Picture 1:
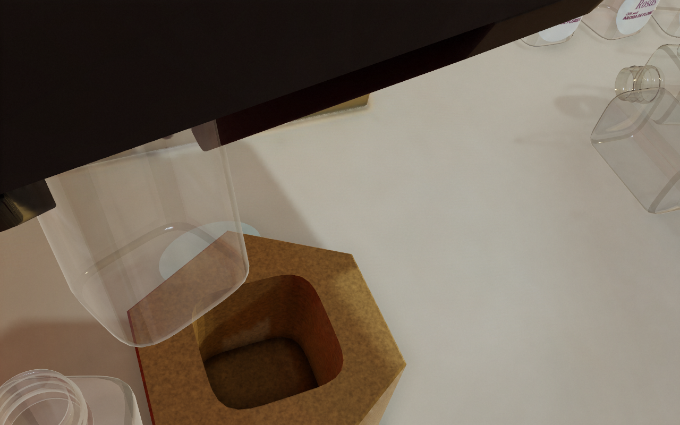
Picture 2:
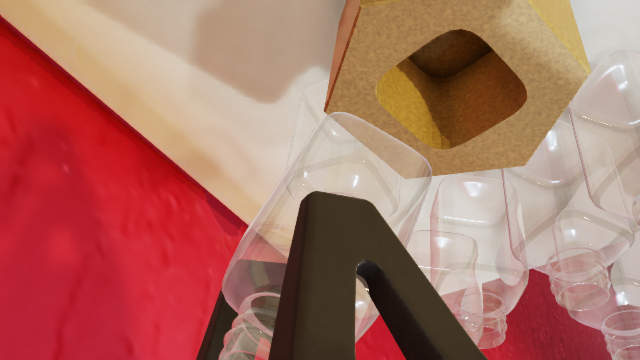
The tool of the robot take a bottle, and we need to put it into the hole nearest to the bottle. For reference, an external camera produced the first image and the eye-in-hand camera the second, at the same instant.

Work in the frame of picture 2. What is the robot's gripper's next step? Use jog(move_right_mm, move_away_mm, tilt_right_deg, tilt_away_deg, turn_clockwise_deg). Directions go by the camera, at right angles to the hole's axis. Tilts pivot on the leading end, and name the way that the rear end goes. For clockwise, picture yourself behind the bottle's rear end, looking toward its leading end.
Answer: jog(20.0, -7.6, 14, 7, 23)
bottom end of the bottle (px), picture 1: [163, 284]
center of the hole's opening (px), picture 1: [267, 336]
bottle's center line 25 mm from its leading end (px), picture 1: [130, 183]
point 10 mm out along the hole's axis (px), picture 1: [269, 313]
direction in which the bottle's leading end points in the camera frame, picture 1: [0.06, 0.78, 0.63]
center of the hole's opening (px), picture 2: [450, 94]
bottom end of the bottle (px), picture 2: [363, 169]
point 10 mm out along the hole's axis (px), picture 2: [451, 121]
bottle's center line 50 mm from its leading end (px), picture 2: [277, 334]
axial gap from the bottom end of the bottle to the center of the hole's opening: 19.1 mm
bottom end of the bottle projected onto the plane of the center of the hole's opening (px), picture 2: [368, 117]
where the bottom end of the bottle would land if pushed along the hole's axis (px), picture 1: [170, 332]

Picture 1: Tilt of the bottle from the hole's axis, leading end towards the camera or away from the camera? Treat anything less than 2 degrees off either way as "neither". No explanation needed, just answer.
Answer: towards
